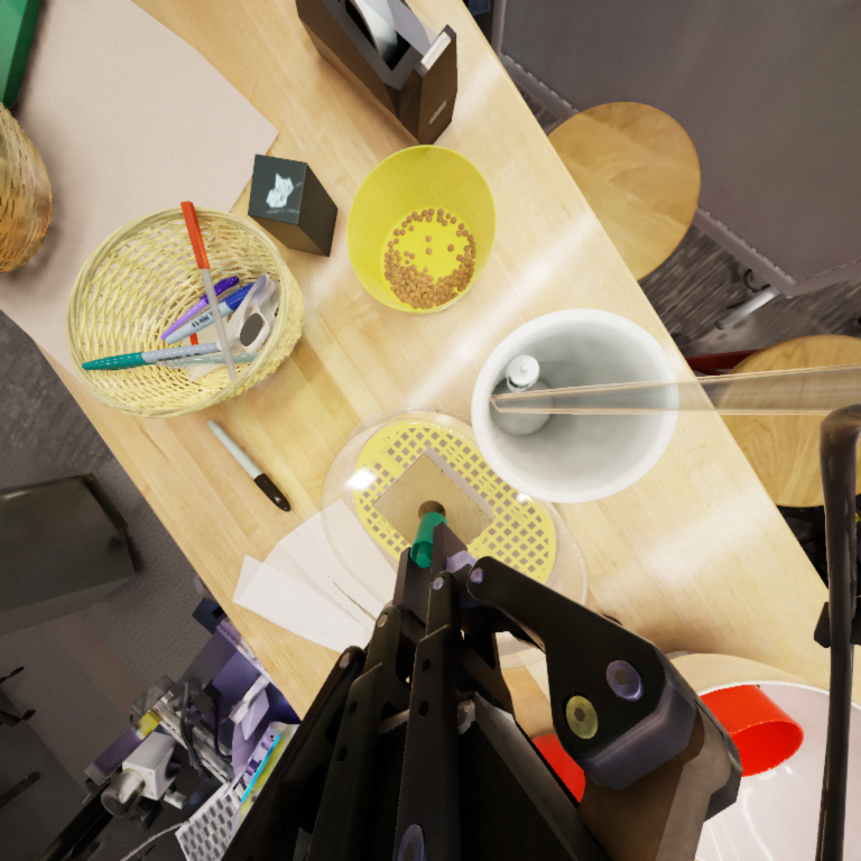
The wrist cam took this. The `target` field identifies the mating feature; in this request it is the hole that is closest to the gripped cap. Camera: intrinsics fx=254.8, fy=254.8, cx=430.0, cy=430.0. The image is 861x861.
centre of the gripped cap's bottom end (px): [433, 525]
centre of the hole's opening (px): [431, 513]
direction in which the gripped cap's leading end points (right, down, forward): [0.15, -0.13, 0.98]
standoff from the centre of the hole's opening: 15.6 mm
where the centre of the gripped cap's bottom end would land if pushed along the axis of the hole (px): [436, 514]
